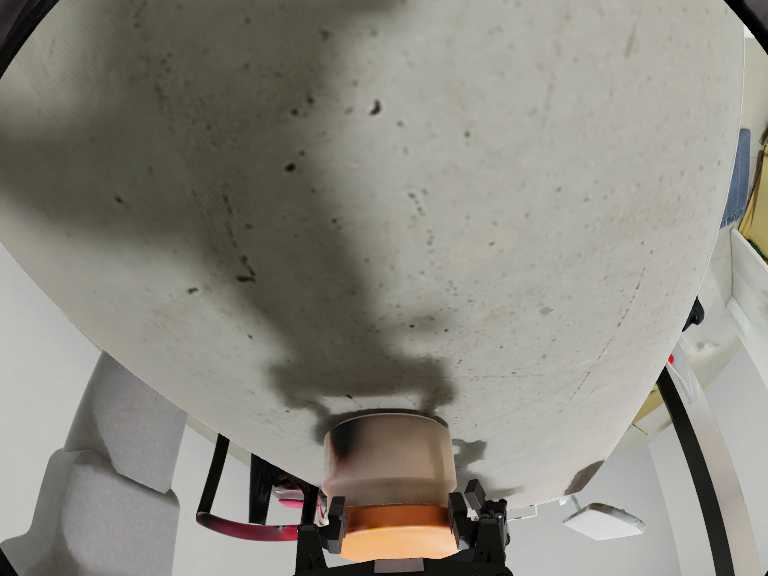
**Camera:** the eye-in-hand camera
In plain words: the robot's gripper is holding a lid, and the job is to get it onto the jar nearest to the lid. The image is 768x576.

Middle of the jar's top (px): x=390, y=514
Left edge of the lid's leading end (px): x=330, y=531
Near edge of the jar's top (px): x=388, y=503
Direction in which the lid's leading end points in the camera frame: [-0.02, -0.52, 0.85]
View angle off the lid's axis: 71°
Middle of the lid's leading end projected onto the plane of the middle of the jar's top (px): x=398, y=513
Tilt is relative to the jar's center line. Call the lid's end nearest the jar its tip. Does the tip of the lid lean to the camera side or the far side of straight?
It leans to the far side, by 13°.
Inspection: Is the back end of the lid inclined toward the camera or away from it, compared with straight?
The back end is inclined 13° toward the camera.
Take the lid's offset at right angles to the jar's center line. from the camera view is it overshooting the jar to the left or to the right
to the right
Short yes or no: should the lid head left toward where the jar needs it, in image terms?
Yes
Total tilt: 13°
